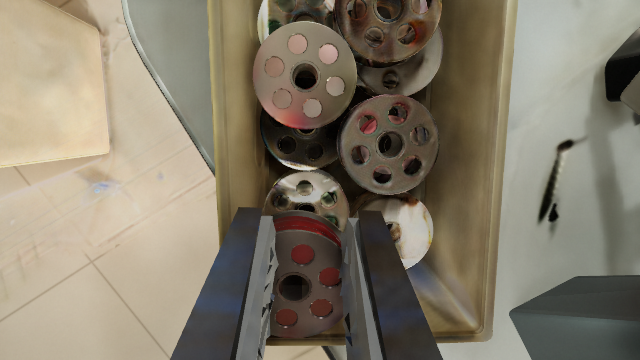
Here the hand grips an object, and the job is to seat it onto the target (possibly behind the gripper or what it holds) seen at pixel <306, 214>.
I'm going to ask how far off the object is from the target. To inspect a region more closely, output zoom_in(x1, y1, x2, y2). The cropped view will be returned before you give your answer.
zoom_in(230, 130, 460, 360)
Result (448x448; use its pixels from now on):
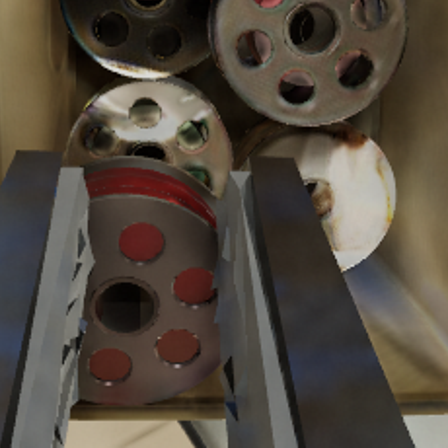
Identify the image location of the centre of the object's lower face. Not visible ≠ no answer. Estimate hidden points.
[128, 253]
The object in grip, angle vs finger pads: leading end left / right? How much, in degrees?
0°
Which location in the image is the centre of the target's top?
[149, 164]
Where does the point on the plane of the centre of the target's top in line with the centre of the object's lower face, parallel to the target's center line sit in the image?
[133, 199]
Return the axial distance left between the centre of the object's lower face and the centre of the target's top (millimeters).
21
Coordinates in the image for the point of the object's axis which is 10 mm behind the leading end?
[125, 301]
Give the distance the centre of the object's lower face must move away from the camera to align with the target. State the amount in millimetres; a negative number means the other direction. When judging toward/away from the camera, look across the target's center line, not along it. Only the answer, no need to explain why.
-6
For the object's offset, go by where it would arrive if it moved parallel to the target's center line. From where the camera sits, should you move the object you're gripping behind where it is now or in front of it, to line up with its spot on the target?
In front
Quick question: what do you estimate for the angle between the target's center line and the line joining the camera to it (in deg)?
15
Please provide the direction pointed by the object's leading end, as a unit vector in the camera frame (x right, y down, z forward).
[-0.04, -0.30, 0.95]
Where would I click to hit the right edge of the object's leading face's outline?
[234, 257]
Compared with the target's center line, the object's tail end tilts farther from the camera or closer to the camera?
farther
